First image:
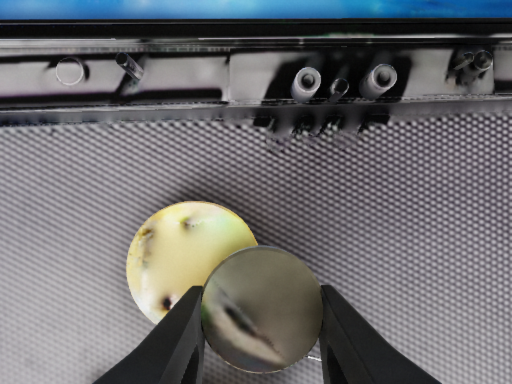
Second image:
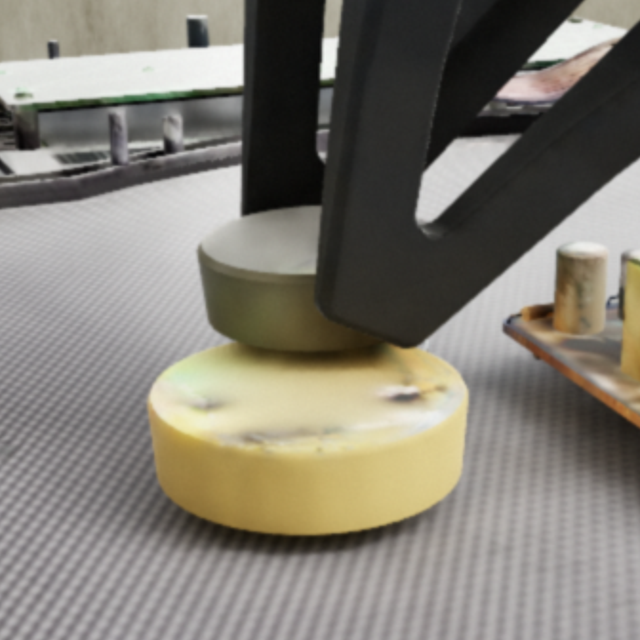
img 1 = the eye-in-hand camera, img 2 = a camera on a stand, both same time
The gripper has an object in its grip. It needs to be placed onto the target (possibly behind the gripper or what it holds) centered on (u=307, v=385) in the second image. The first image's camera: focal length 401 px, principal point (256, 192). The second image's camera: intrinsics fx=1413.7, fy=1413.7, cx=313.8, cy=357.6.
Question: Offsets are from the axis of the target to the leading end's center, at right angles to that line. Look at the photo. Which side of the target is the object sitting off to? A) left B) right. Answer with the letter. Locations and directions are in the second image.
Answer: B

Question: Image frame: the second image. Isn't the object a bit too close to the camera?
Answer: No

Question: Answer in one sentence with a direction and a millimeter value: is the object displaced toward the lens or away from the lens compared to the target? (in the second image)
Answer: It is displaced 20.7 mm away from the lens.

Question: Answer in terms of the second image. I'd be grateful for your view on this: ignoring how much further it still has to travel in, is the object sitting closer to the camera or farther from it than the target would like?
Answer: farther
